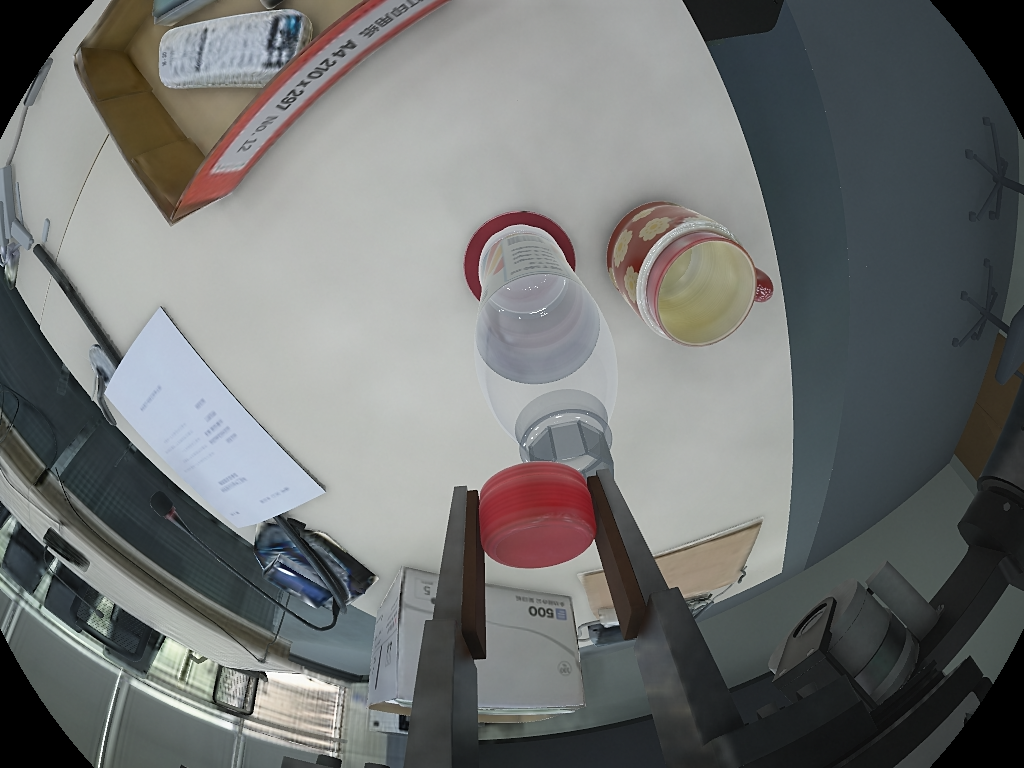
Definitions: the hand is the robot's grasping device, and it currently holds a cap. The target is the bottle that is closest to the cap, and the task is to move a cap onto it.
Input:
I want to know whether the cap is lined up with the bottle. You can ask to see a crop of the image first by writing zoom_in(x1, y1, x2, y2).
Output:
zoom_in(360, 380, 630, 650)
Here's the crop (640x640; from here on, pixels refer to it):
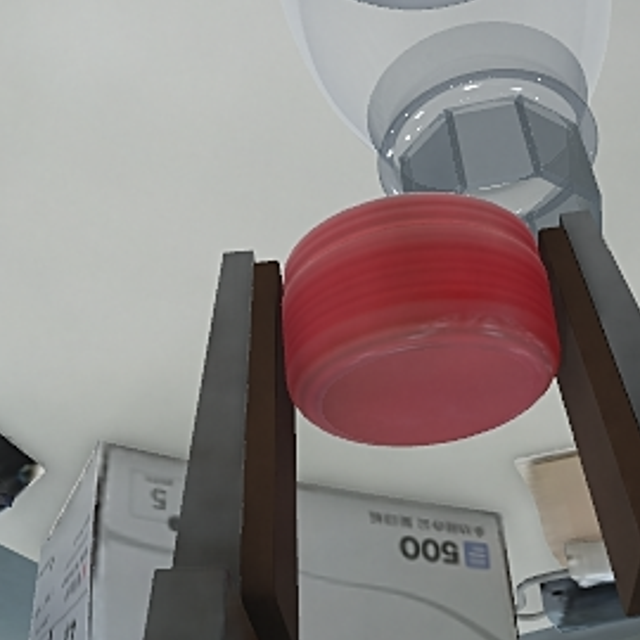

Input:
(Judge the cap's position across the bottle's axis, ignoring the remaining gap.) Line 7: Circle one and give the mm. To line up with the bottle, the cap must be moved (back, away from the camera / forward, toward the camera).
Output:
Back, away from the camera, 3.8 mm

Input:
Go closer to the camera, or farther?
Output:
Farther.

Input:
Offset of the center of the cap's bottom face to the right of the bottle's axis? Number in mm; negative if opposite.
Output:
-13.0

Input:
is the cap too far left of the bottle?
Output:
yes

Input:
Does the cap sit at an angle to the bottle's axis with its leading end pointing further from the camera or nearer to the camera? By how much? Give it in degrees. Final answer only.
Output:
3.9 deg nearer

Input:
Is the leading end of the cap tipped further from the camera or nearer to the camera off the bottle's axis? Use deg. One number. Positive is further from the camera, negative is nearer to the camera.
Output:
-3.9
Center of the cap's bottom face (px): (411, 271)
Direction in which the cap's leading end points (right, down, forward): [-0.07, -0.62, 0.78]
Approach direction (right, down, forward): [-0.06, -0.57, 0.82]
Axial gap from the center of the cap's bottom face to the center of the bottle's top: 5.1 mm
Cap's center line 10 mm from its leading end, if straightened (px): (419, 336)
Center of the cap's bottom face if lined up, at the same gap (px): (515, 270)
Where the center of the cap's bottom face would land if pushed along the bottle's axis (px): (407, 241)
